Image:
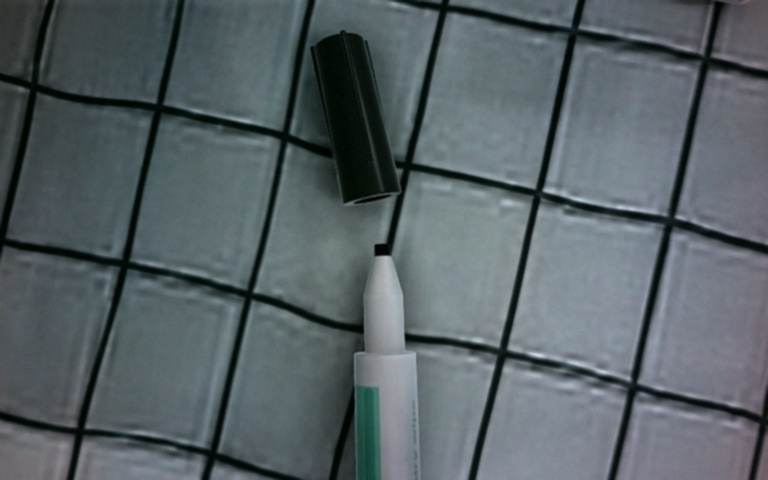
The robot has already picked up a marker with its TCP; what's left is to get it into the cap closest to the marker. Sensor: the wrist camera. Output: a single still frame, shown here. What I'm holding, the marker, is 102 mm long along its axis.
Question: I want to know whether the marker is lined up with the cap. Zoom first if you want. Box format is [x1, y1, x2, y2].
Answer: [240, 170, 450, 380]
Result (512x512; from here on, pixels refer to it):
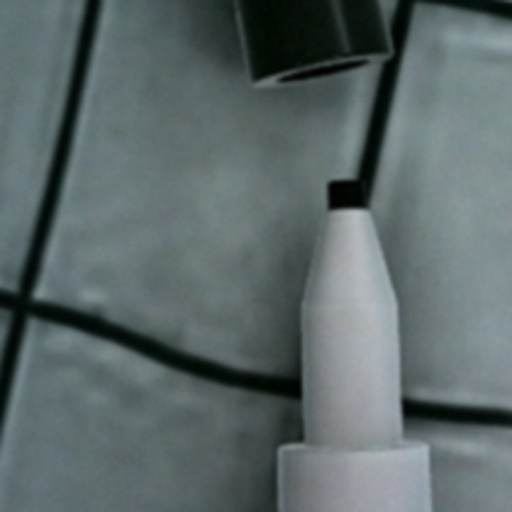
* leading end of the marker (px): (345, 182)
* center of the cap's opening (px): (322, 71)
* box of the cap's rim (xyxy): [276, 60, 368, 82]
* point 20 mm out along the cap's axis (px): (362, 253)
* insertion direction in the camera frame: [-0.21, -0.98, 0.02]
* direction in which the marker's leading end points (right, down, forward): [-0.03, -0.99, 0.16]
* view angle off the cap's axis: 84°
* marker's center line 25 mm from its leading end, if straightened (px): (395, 413)
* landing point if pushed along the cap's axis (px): (321, 69)

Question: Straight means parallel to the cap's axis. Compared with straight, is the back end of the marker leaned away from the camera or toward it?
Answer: Toward the camera

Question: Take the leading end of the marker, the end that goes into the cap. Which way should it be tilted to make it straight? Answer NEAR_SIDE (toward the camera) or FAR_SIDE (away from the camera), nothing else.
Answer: NEAR_SIDE

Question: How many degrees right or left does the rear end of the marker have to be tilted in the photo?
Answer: 10° right.

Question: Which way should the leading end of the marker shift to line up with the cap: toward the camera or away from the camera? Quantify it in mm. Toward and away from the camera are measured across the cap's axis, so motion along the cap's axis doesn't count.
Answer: Can't tell exactly from this view: somewhere between 2 mm toward and 9 mm away. A closer look or another angle would help.
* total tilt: 13°
